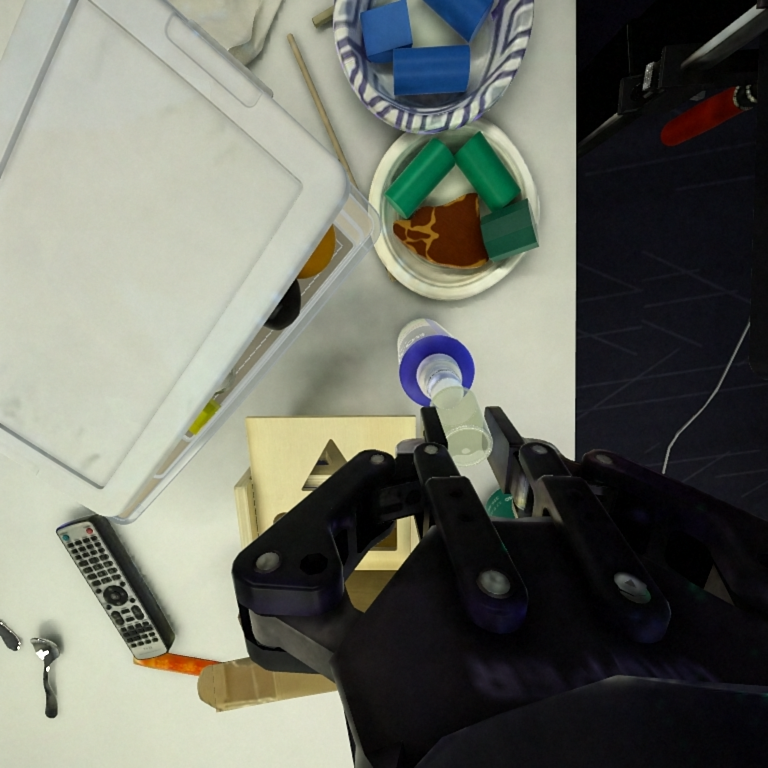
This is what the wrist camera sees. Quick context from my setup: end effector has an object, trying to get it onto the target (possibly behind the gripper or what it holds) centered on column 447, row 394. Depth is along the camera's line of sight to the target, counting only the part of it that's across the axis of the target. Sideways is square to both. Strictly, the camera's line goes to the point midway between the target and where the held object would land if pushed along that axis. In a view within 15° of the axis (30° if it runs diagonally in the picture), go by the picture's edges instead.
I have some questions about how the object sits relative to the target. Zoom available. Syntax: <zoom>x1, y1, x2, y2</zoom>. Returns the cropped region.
<zoom>400, 370, 510, 480</zoom>
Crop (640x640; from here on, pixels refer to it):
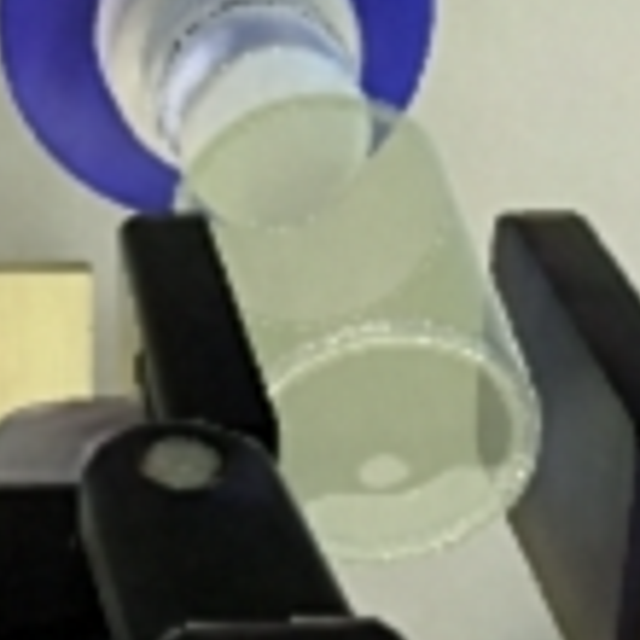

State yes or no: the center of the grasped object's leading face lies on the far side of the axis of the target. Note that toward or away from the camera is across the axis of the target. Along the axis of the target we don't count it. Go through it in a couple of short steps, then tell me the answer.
Leading end at [313, 214], target at [276, 140]
Gap along the axis ≈ 15.4 mm
Pushed straight on, it lands at [285, 160]
Its miss has a component of 22.8 px to the far side
Scale that way ≈ 10.32 px/mm
Offset = 22.8 / 10.32 = 2.2 mm
Answer: yes

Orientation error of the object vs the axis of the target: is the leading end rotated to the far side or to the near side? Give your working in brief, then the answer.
If it were straight, the object would be seen about 21° from end-on
It's seen about 34° from end-on
Its rear end leans 34 - 21 = 13° to the far side, so its leading end points to the near side
Answer: near side

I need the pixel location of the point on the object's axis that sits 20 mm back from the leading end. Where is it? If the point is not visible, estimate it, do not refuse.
[355, 353]

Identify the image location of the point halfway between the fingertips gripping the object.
[343, 319]
